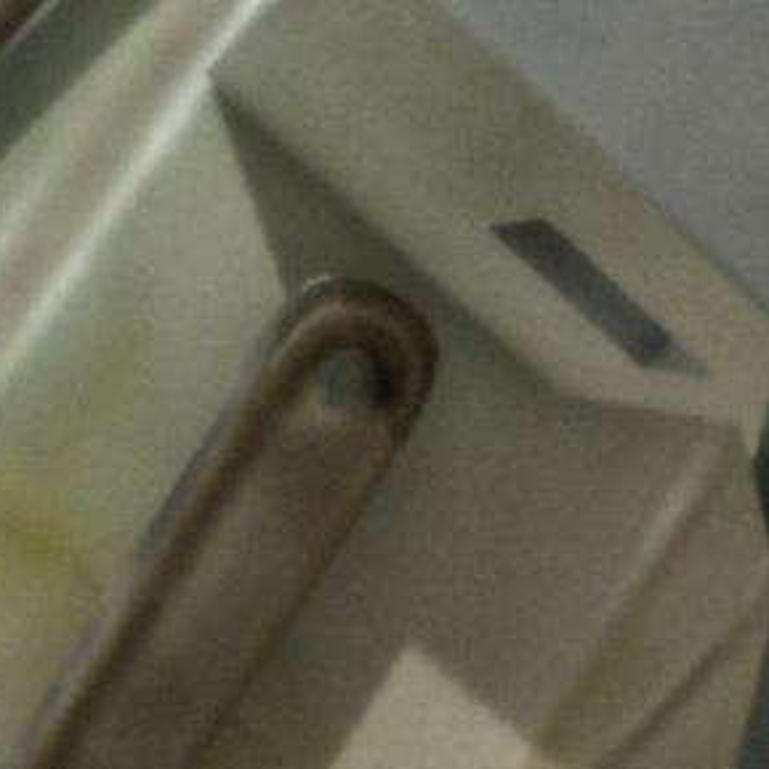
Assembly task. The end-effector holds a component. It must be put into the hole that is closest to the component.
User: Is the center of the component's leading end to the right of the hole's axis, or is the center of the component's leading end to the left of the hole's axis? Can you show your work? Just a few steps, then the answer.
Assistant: Leading end at (389, 295), hole at (597, 299)
Gap along the axis ≈ 11.0 mm
Pushed straight in, it lands at (442, 229)
Its miss has a component of 164.7 px to the left
Scale that way ≈ 8.36 px/mm
Offset = 164.7 / 8.36 = 19.7 mm
So: left
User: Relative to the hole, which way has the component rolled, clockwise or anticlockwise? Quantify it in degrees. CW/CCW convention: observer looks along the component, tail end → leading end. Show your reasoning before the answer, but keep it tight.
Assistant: Across its leading end, its midline runs from (349, 267) to (428, 323)
Matched to the hole, that would run from (348, 267) to (429, 323)
So it's rolled about 0°
So: 0 degrees
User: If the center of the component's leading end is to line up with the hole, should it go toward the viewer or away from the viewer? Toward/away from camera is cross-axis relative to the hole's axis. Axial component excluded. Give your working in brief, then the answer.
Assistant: Leading end at (389, 295), hole at (597, 299)
Gap along the axis ≈ 11.0 mm
Pushed straight in, it lands at (442, 229)
Its miss has a component of 32.2 px away from the viewer
Scale that way ≈ 2.73 px/mm
Offset = 32.2 / 2.73 = 11.8 mm
So: toward
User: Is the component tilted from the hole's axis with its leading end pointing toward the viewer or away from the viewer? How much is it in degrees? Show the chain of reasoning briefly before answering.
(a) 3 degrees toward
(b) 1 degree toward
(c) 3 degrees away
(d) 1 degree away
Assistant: If it were straight, the component would be seen about 76° from end-on
It's seen about 79° from end-on
Its tail end leans 79 - 76 = 3° away from the viewer, so its leading end points toward the viewer
So: a
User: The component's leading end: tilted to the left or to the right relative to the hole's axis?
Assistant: left
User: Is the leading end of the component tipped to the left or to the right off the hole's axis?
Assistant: left
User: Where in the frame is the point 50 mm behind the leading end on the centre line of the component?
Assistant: (178, 619)
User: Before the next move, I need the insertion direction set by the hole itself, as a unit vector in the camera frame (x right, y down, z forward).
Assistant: [0.63, -0.78, 0.01]
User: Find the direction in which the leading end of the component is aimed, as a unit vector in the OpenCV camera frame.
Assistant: [0.54, -0.84, -0.01]
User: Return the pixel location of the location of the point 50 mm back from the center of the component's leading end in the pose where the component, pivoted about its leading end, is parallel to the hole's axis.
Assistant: (145, 598)
